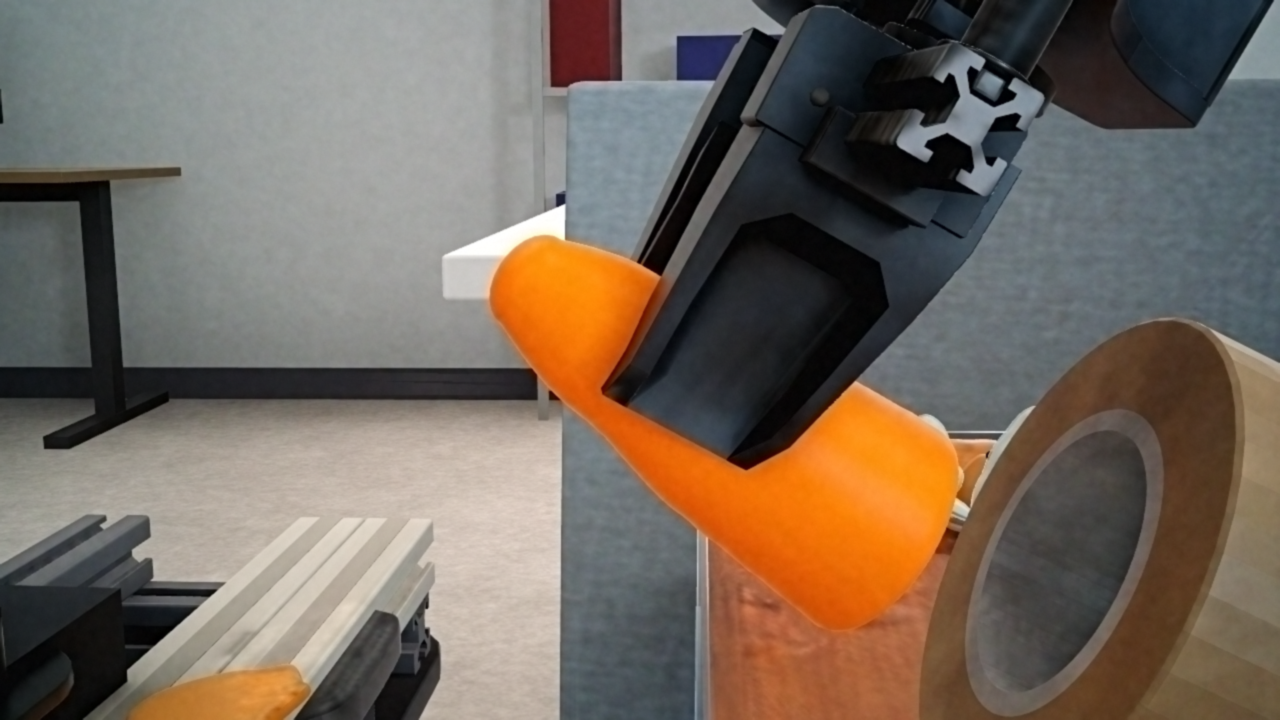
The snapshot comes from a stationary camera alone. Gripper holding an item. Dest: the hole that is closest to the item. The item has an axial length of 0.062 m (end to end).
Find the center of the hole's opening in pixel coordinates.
(1055, 556)
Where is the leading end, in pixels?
(883, 529)
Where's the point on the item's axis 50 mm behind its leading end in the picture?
(572, 335)
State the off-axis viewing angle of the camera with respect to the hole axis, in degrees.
65°
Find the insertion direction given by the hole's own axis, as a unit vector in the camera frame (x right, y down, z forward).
[0.90, 0.43, 0.09]
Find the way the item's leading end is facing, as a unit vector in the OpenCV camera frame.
[0.82, 0.51, 0.26]
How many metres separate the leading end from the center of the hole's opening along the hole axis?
0.0201 m
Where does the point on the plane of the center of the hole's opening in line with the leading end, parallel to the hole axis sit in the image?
(1015, 591)
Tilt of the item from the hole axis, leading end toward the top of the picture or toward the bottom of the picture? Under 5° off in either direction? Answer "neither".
Down
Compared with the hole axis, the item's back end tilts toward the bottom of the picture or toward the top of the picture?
Up
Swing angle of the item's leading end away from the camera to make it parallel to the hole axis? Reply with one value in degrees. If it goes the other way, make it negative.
-10
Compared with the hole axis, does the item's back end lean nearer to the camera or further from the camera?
Nearer
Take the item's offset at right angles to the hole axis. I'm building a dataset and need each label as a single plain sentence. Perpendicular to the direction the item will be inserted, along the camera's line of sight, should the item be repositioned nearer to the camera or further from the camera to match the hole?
It should be repositioned nearer to the camera.
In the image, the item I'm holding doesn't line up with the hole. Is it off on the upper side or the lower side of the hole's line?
lower
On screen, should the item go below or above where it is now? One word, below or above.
above
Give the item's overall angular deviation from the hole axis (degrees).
12°
